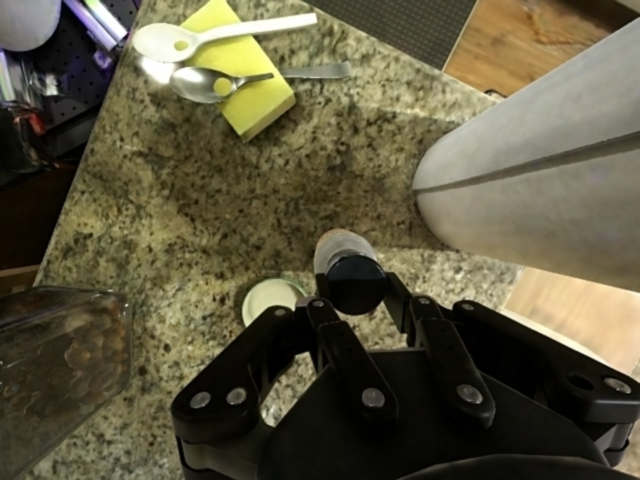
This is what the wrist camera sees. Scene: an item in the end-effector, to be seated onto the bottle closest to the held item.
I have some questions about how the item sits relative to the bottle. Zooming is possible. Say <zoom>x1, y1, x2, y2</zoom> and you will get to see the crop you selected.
<zoom>320, 210, 420, 310</zoom>
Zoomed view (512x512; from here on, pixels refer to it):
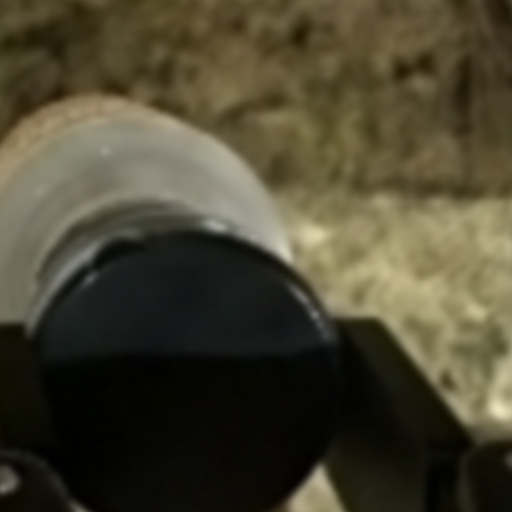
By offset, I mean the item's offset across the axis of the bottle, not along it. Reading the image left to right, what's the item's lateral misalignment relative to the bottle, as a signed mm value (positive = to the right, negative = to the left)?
+2.2 mm
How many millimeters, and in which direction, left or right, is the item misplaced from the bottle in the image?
2.2 mm, right
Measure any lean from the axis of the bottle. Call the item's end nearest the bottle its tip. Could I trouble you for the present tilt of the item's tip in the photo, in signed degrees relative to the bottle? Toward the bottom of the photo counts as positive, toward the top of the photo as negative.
-5°
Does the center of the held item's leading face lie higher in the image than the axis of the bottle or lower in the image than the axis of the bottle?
Lower
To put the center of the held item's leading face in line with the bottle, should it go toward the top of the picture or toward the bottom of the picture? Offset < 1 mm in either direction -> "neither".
Up
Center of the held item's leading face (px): (167, 356)
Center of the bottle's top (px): (146, 311)
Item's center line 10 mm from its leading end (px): (180, 382)
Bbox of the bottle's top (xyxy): [31, 196, 261, 424]
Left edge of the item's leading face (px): (16, 358)
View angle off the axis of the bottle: 14 deg
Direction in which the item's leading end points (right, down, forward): [-0.03, -0.18, 0.98]
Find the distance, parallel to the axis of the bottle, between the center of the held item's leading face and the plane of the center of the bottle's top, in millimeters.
Can't tell exactly when looking along the axis: probably 0 to 19 mm. A look from the side would settle it.
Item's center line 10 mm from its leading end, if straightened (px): (177, 376)
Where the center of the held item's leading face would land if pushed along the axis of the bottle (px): (162, 346)
